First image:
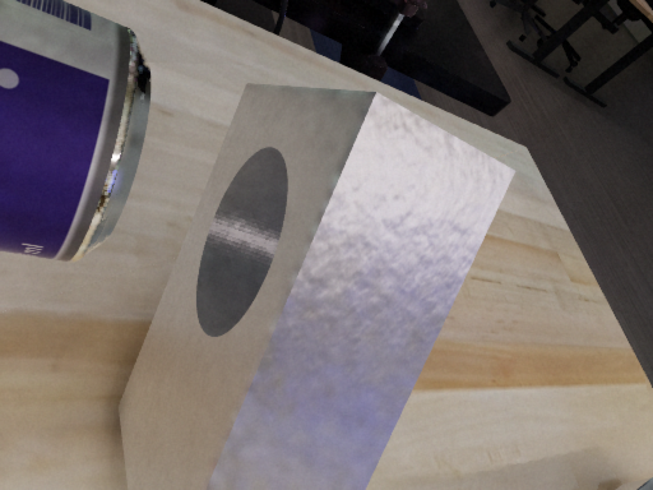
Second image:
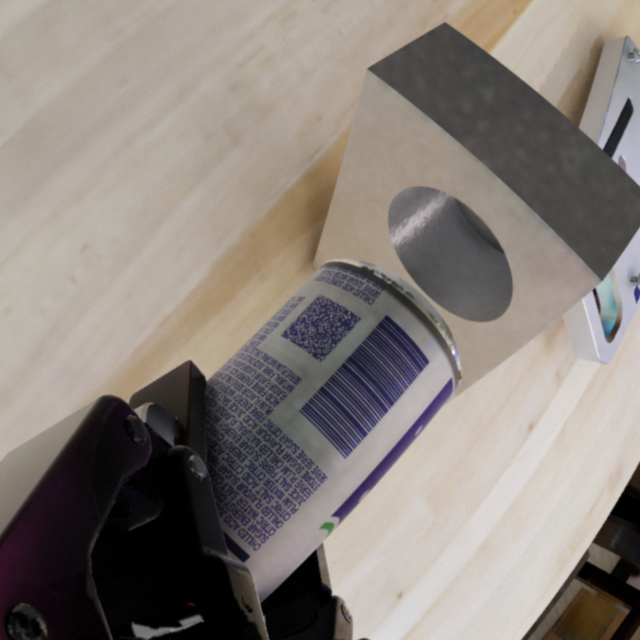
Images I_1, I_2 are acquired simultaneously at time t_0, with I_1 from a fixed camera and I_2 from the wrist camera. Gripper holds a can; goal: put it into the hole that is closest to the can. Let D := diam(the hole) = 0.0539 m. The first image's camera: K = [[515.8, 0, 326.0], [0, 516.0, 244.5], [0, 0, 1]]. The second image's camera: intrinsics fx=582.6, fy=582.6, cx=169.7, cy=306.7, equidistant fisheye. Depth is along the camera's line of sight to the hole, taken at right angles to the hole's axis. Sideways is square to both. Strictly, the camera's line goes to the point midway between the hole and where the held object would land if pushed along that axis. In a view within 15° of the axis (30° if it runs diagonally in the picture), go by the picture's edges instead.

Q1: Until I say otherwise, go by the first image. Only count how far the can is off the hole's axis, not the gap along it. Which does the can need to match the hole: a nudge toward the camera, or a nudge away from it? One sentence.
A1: It needs a nudge away from the camera.

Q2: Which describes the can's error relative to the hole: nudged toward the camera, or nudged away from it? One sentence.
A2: It's nudged toward the camera.

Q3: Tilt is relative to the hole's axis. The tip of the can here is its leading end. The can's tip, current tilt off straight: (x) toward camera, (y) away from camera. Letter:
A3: y

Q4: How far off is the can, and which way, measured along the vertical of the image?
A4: 10.7 mm toward the top

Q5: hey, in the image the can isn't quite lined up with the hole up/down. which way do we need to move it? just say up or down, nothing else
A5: down

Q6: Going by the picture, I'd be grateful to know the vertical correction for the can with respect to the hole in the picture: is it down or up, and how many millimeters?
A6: Down, 10.7 mm

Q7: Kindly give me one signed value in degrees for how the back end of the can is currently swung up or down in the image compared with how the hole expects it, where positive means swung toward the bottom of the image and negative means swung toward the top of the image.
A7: +5.2°

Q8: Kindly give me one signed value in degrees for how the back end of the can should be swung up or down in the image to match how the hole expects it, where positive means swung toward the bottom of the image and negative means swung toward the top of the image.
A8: -5.2°
